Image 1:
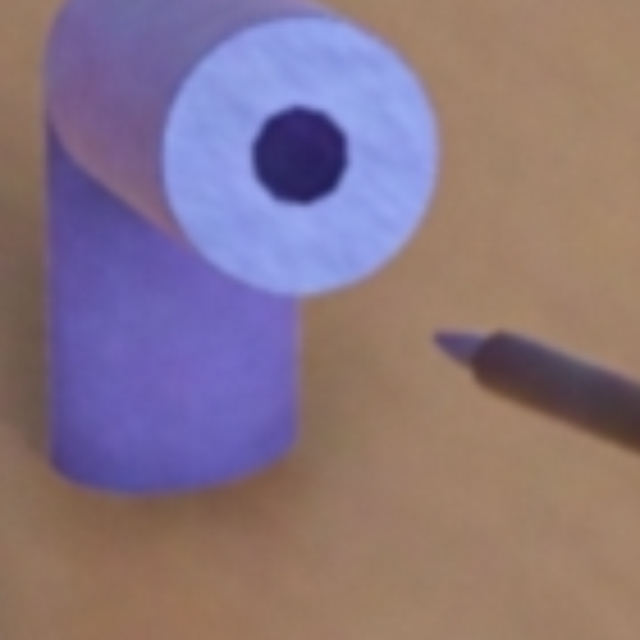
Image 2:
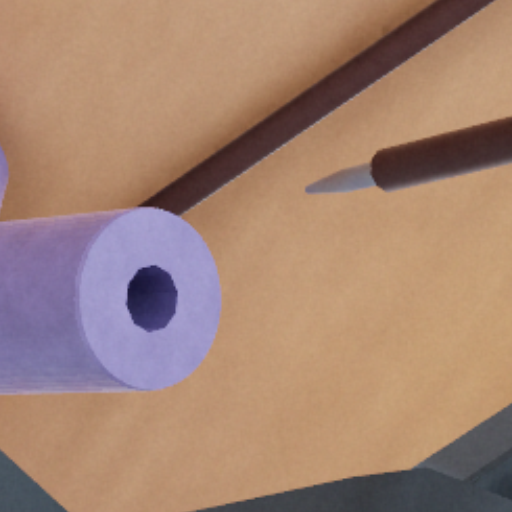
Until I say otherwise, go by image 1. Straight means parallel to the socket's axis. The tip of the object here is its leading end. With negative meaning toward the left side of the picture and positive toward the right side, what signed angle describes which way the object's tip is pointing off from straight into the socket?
-7°

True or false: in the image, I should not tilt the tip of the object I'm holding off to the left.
True

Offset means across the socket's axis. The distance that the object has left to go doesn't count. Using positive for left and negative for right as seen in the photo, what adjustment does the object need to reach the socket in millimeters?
+4.4 mm

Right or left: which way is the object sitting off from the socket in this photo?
right

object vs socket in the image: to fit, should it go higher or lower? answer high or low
high

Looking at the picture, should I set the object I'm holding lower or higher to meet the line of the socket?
higher

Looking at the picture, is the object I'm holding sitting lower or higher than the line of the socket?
lower
